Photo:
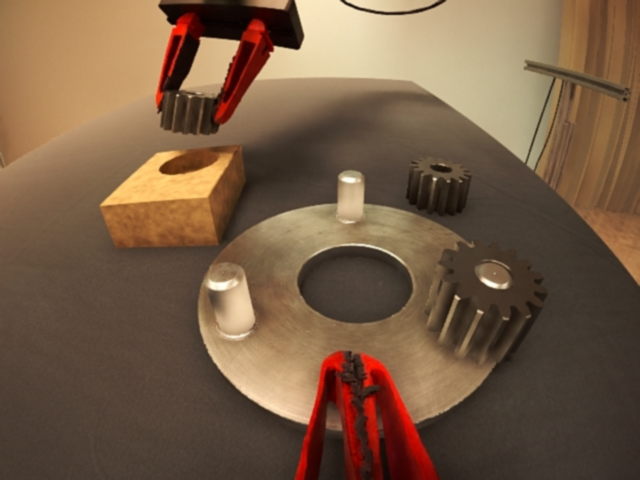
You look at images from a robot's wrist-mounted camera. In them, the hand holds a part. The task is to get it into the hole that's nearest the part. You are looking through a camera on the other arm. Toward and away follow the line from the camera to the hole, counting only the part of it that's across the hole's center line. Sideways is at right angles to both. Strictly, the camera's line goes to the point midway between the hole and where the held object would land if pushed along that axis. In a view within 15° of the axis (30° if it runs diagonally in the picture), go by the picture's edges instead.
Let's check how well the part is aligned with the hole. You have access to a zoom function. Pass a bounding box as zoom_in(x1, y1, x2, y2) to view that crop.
zoom_in(130, 60, 260, 190)
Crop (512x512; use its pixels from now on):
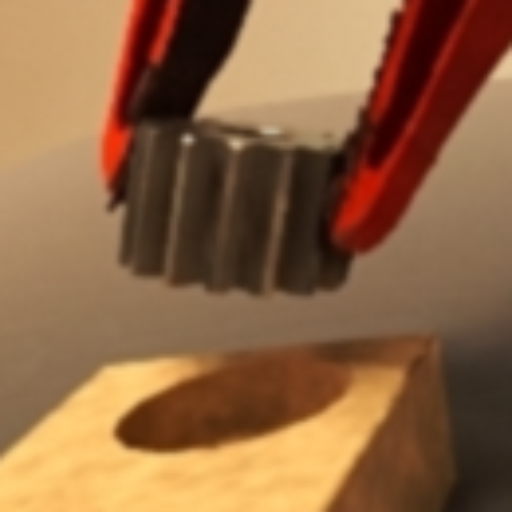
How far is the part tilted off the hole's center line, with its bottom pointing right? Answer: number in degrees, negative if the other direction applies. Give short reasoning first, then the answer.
Bottom at x=232, y=269
20 mm back along its center line: x=249, y=161
If it were straight, that would be at x=216, y=163
The difference has a component of 33.1 px right
At about 5.63 px/mm, that's 33.1 / 5.63 = 5.9 mm
Its back end leans asin(5.9 / 20) = 17° that way, so its bottom points left
Final answer: -17
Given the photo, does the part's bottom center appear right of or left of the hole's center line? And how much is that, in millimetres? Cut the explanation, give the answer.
4.3 mm right
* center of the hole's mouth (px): x=232, y=402
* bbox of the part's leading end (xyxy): [118, 245, 346, 298]
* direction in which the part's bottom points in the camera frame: [-0.26, 0.85, 0.46]
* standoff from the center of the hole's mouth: 20.2 mm
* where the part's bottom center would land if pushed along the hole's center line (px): x=250, y=372
